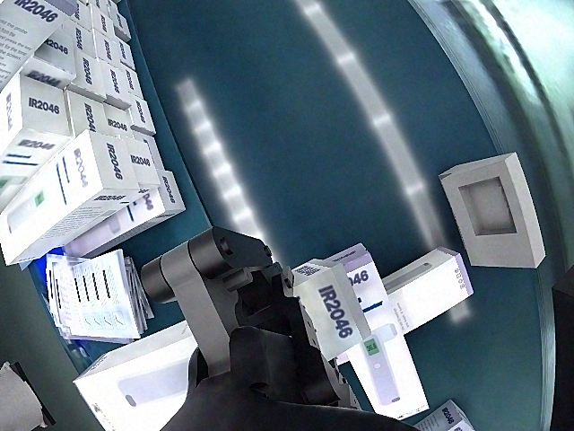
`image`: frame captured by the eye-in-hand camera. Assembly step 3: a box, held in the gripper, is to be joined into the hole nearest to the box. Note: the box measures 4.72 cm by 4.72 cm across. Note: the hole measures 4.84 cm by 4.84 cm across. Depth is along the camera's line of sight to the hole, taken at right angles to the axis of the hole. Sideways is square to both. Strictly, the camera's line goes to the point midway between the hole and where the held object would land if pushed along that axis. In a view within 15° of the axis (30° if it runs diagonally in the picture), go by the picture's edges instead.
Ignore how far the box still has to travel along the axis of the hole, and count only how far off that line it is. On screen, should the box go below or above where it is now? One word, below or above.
below

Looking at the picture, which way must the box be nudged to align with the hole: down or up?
Down

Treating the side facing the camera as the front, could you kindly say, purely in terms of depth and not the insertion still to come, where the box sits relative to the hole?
Behind it

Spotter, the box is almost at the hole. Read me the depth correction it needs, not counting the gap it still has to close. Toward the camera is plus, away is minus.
+2.9 mm
